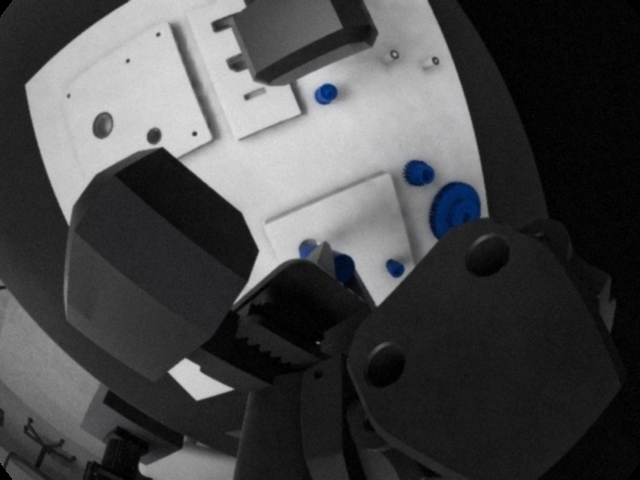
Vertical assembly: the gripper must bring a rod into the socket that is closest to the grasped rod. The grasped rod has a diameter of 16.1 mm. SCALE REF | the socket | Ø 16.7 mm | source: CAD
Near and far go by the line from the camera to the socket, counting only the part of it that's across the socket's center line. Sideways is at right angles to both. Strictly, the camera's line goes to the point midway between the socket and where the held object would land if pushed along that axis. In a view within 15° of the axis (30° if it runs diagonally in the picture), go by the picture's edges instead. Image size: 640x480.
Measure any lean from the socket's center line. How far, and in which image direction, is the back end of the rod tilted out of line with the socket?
14° to the right
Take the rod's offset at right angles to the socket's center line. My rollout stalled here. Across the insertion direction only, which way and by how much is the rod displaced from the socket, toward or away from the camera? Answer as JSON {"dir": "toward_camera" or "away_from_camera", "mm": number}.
{"dir": "toward_camera", "mm": 4.1}
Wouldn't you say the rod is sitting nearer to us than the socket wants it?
Yes
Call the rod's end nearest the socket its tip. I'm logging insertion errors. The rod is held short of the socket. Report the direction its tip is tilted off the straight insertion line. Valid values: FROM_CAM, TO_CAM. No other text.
FROM_CAM
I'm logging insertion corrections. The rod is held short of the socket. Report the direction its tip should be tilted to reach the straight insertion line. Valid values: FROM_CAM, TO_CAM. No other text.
TO_CAM
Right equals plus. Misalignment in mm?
-1.3 mm
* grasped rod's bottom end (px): (310, 254)
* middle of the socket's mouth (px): (309, 249)
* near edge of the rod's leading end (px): (304, 244)
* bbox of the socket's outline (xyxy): [298, 238, 320, 259]
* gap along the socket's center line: 18.4 mm
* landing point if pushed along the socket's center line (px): (305, 245)
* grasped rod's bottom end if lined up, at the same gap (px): (314, 258)
